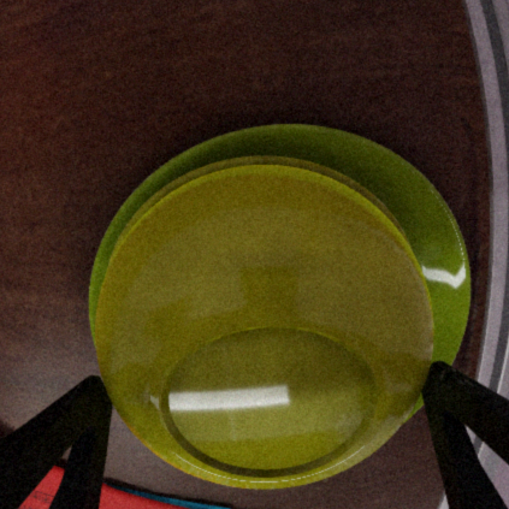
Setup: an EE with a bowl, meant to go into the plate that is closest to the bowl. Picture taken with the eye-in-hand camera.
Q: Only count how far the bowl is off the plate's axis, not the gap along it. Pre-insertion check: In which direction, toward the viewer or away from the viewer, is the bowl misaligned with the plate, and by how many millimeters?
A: Toward the viewer, 10.8 mm
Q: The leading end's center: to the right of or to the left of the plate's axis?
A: Left
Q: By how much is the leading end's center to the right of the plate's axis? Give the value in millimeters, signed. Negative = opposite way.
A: -8.4
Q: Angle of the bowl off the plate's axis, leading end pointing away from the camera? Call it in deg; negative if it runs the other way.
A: -1
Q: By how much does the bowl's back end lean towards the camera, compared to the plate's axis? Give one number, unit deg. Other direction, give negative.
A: -1
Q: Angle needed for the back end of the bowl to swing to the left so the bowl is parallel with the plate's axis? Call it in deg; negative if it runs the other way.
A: -1
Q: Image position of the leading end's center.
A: [263, 322]
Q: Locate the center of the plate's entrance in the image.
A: [290, 341]
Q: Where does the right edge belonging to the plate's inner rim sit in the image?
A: [467, 295]
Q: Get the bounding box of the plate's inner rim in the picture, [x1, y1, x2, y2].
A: [94, 133, 467, 467]
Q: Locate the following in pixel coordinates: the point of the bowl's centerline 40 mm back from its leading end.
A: [269, 395]
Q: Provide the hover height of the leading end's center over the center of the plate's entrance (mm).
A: 2.3 mm
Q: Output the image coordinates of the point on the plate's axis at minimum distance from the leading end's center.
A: [291, 344]
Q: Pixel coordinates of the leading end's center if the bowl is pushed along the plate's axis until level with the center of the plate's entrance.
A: [263, 320]
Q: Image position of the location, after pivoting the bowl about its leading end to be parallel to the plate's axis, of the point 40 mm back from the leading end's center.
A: [271, 393]
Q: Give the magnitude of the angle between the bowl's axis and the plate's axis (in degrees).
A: 1°
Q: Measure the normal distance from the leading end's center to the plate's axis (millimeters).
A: 13.7 mm
